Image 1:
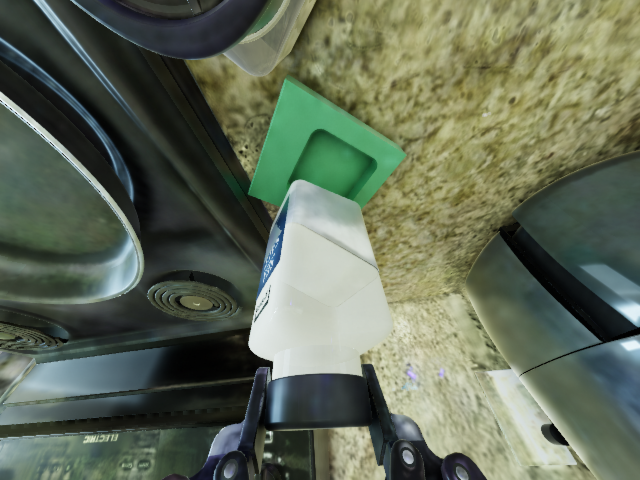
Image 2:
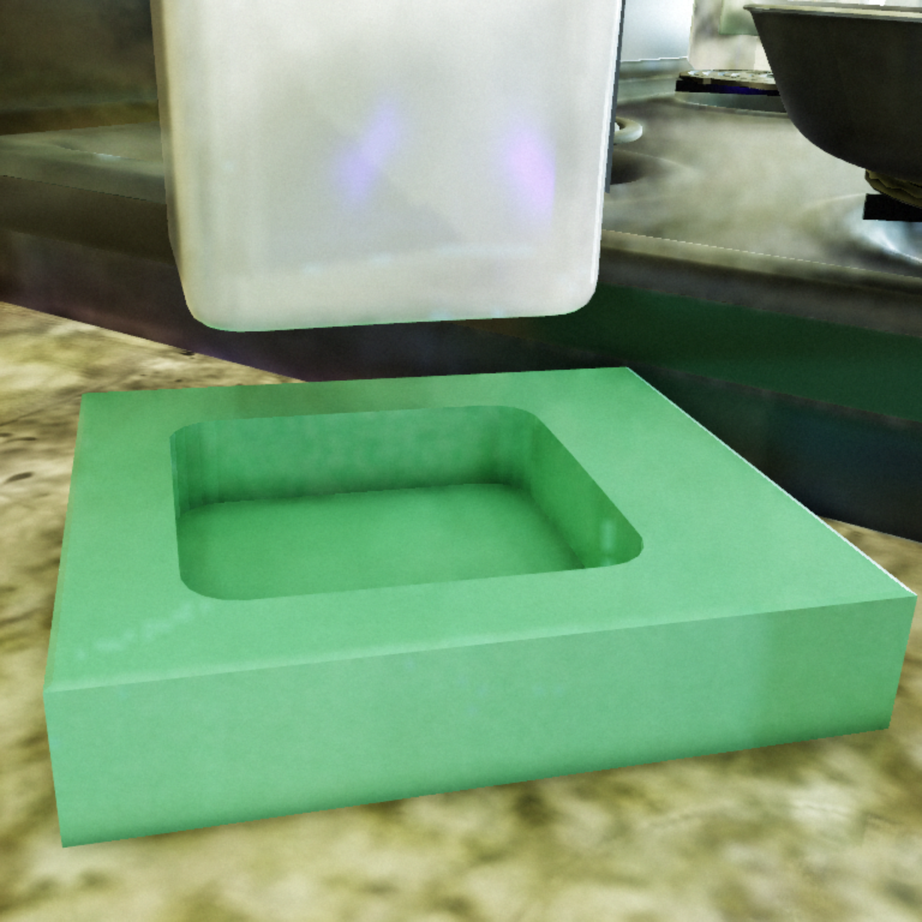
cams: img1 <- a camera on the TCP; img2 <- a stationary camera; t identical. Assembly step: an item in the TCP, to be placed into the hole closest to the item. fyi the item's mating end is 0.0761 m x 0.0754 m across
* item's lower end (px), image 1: (314, 216)
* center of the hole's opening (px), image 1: (330, 177)
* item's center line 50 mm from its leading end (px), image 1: (315, 252)
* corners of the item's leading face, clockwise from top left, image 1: (294, 175), (361, 203), (327, 246), (271, 228)
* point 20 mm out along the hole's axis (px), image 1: (331, 187)
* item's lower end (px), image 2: (369, 280)
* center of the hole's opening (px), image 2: (389, 483)
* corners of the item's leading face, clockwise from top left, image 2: (173, 251), (487, 240), (606, 316), (197, 338)
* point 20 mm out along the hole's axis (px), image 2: (390, 381)
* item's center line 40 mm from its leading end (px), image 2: (367, 72)
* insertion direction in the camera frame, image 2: [-0.04, 0.92, 0.38]
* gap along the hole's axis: 29.7 mm
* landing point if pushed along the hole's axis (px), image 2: (368, 418)
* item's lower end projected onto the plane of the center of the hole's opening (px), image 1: (313, 200)
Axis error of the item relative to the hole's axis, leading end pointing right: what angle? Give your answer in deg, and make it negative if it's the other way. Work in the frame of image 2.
1
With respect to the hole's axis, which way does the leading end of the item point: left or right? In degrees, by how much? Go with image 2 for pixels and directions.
right, 1°
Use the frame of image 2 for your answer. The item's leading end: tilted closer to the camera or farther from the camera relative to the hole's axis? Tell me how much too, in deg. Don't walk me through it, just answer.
closer, 1°
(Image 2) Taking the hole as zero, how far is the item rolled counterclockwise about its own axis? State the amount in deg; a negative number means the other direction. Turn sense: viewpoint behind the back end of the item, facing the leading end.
1
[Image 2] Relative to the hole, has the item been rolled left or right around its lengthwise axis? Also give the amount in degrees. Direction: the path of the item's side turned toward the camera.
right, 1°
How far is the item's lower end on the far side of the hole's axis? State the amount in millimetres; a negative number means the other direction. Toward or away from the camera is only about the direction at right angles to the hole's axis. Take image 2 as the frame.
34.5
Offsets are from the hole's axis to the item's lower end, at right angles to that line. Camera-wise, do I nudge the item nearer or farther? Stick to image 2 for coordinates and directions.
nearer
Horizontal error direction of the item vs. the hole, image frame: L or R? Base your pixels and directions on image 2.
L
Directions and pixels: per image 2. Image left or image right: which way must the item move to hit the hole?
Image right
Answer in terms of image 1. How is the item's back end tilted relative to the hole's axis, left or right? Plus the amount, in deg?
0°
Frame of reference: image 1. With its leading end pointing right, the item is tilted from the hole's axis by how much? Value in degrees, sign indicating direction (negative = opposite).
0
